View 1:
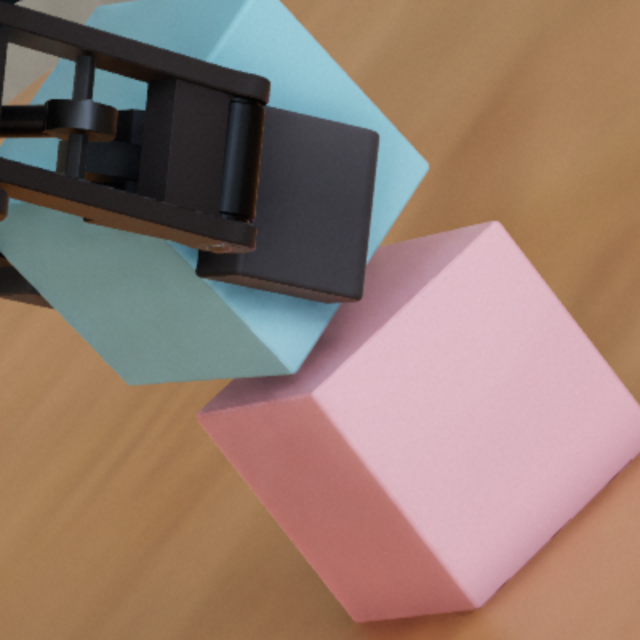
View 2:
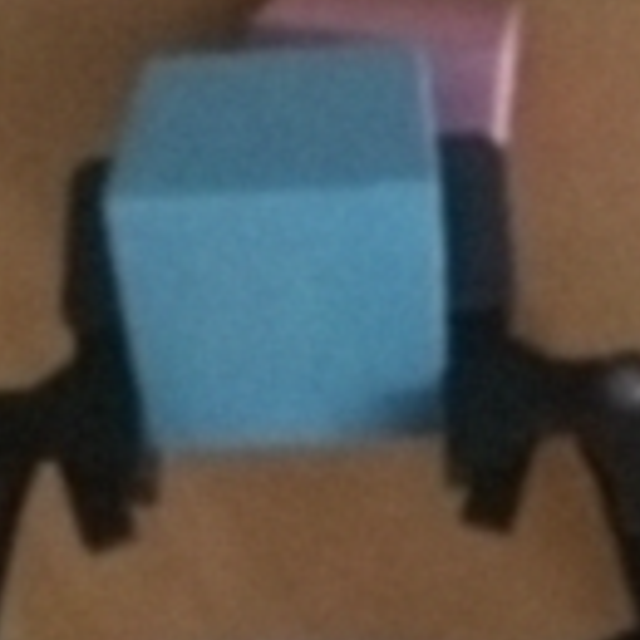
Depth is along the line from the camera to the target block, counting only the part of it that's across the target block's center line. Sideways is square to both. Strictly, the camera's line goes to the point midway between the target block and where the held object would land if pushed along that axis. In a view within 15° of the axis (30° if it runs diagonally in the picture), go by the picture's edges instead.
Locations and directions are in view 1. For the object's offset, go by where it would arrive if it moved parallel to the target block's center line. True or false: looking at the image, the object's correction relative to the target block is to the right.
True
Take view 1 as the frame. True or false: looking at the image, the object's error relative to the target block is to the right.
False
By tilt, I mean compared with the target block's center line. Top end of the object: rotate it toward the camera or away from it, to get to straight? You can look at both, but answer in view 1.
Away
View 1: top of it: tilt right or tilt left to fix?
right
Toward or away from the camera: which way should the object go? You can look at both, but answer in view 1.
Toward the camera
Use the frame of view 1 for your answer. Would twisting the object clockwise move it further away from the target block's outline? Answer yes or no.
No
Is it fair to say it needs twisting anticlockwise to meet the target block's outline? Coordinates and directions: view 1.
No
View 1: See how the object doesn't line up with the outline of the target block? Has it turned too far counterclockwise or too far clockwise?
counterclockwise
